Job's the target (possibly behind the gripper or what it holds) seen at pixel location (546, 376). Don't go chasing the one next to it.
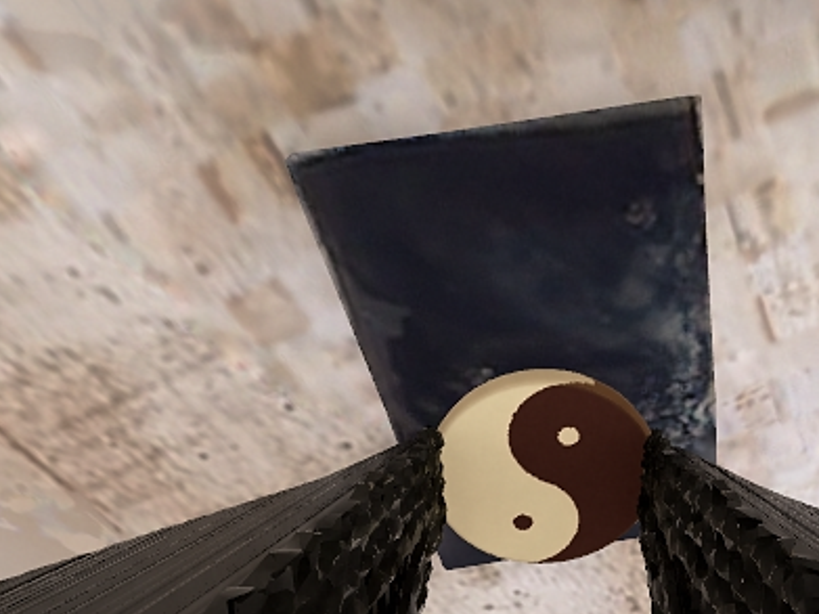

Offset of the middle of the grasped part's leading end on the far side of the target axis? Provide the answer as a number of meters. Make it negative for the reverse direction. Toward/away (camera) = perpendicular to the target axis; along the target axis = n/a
-0.001
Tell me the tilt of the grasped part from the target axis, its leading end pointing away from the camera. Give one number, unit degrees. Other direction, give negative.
4
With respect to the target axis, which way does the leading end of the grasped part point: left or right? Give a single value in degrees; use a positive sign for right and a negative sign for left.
-1
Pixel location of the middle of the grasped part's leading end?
(545, 467)
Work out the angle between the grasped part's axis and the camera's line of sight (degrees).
35 deg
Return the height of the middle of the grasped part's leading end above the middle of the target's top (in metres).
0.034 m
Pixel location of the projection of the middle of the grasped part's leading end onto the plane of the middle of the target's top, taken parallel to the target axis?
(546, 374)
